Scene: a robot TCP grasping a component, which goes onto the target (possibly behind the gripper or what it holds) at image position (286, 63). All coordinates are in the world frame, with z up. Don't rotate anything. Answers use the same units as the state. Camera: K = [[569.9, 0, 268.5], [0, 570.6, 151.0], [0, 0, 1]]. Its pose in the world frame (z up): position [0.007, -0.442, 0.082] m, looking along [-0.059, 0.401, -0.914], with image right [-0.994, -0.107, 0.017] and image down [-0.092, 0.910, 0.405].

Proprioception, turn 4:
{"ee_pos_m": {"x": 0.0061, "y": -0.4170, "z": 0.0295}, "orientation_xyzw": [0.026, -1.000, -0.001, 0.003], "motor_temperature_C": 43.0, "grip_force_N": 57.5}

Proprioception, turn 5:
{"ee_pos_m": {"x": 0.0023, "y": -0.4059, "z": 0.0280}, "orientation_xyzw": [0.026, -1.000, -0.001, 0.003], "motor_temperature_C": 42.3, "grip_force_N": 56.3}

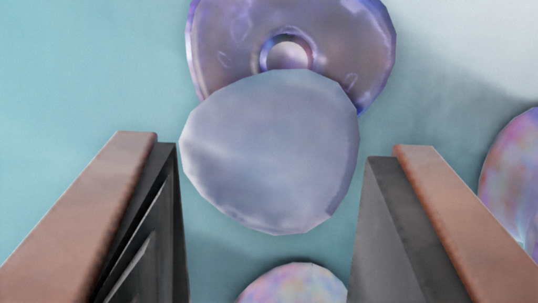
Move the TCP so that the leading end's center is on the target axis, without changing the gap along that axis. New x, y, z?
{"x": 0.0019, "y": -0.4157, "z": 0.0280}

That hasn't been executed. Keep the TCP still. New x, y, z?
{"x": 0.0023, "y": -0.4059, "z": 0.0280}

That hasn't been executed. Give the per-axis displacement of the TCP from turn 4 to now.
{"x": -0.0038, "y": 0.0111, "z": -0.0015}

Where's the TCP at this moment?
{"x": 0.0023, "y": -0.4059, "z": 0.0280}
